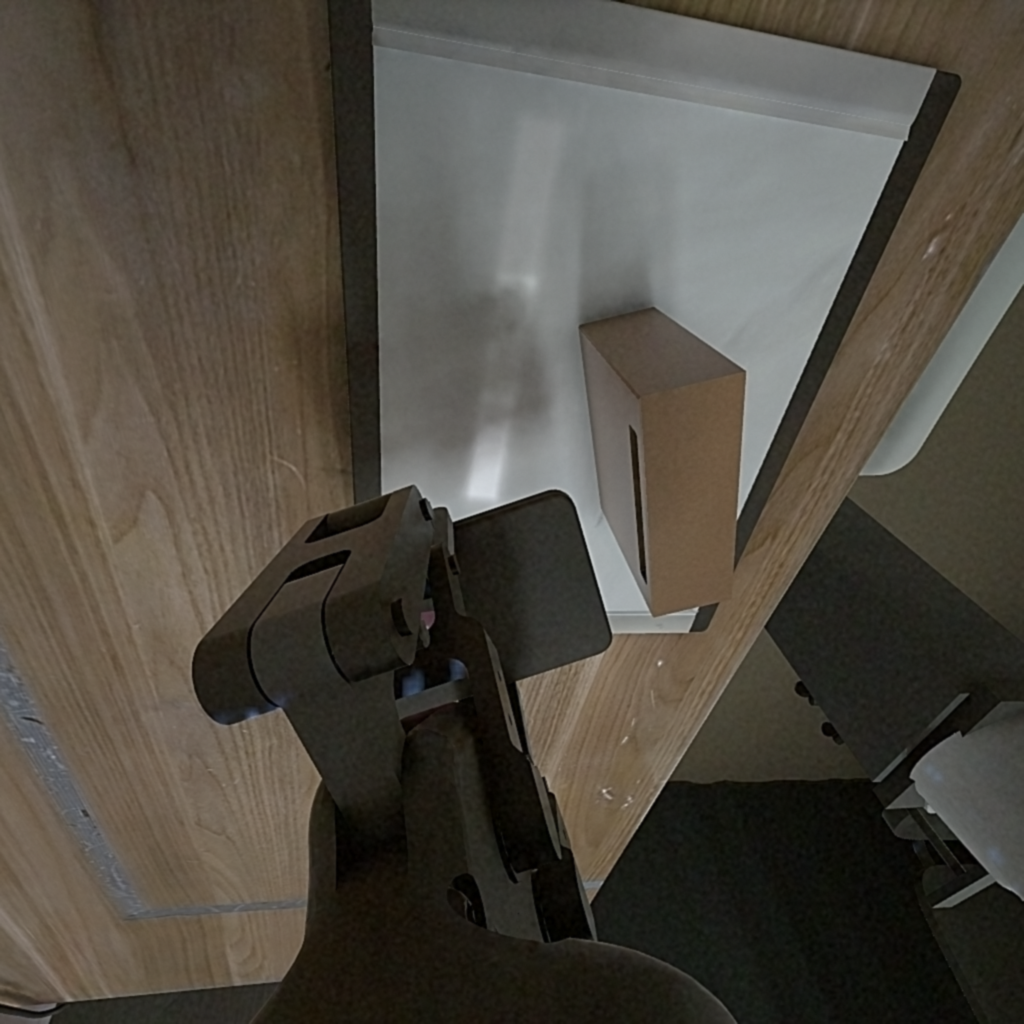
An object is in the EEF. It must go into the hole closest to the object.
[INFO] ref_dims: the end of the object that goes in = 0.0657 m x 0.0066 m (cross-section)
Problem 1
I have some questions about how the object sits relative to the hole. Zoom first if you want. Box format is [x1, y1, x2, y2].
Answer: [340, 340, 770, 770]
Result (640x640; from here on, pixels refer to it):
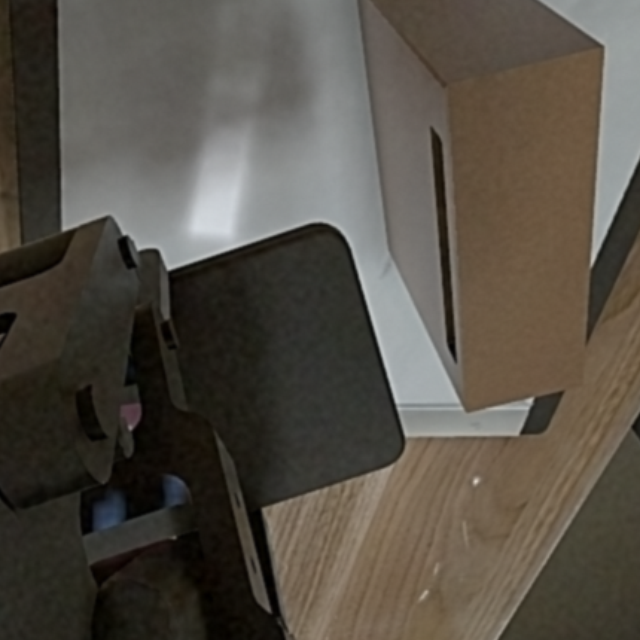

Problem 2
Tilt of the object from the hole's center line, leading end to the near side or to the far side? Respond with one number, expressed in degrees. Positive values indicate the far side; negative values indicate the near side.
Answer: -1

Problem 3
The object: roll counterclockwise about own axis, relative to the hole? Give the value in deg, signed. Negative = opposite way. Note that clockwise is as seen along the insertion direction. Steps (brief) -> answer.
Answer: Across its leading end, its midline runs from (343, 228) to (407, 443)
Matched to the hole, that would run from (351, 241) to (399, 426)
So it's rolled about 12° counterclockwise
So: 12

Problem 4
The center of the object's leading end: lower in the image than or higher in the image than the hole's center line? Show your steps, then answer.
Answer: Leading end at (377, 342), hole at (444, 255)
Gap along the axis ≈ 21.5 mm
Pushed straight in, it lands at (468, 321)
Its miss has a component of 69.0 px toward the bottom of the picture
Scale that way ≈ 4.28 px/mm
Offset = 69.0 / 4.28 = 16.1 mm
So: Lower

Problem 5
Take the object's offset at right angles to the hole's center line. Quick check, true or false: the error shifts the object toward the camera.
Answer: True

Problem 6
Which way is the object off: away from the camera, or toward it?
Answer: toward

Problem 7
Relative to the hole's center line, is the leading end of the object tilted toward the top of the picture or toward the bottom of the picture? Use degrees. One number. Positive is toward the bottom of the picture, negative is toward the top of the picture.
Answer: -5

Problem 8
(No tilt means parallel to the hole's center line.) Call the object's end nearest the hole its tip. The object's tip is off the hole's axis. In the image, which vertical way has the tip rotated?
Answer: Up

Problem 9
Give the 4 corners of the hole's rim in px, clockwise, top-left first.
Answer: (429, 123), (441, 140), (457, 367), (446, 346)

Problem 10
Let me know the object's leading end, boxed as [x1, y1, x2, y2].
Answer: [340, 222, 410, 451]

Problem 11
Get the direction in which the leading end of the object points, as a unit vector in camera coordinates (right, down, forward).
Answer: [0.95, -0.32, -0.02]

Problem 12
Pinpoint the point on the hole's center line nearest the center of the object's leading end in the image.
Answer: (357, 276)
